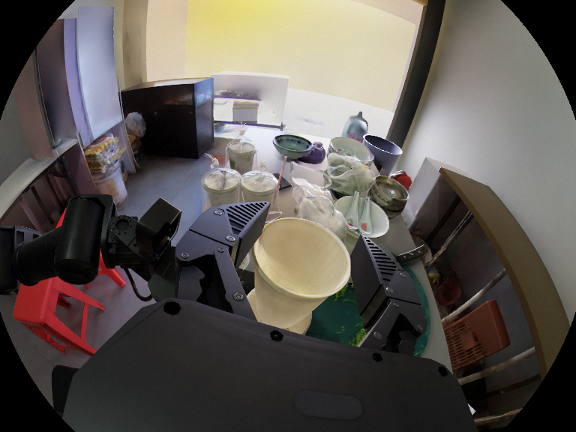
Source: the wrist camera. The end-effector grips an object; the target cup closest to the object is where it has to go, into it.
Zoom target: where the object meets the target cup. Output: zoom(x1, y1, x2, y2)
zoom(210, 220, 360, 370)
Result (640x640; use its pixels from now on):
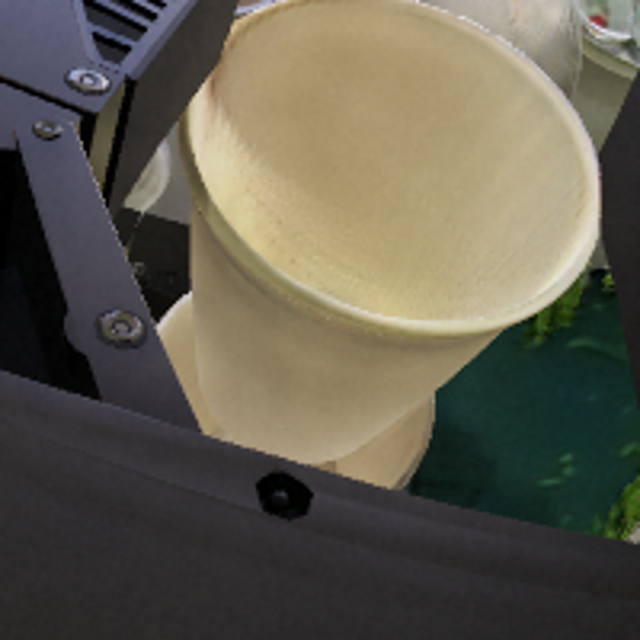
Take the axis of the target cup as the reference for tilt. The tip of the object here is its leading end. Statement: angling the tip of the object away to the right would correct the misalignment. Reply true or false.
true
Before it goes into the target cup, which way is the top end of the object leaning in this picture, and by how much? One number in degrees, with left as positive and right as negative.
-4.1°
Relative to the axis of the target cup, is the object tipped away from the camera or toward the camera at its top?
Away
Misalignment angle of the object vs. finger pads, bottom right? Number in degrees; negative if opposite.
1.0
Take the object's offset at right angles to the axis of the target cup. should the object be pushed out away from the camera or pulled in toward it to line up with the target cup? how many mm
pulled in toward the camera, 4.0 mm
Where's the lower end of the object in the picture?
(296, 374)
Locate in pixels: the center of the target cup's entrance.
(287, 391)
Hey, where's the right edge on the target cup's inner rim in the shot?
(425, 425)
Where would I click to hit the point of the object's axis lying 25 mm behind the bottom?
(316, 331)
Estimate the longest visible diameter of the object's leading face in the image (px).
198 px
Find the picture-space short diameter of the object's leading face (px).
170 px
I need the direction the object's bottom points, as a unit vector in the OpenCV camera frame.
[-0.22, 0.76, 0.62]
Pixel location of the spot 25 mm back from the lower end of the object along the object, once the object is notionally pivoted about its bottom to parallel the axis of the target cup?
(306, 337)
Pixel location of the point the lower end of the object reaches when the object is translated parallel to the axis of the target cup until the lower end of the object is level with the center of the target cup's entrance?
(294, 379)
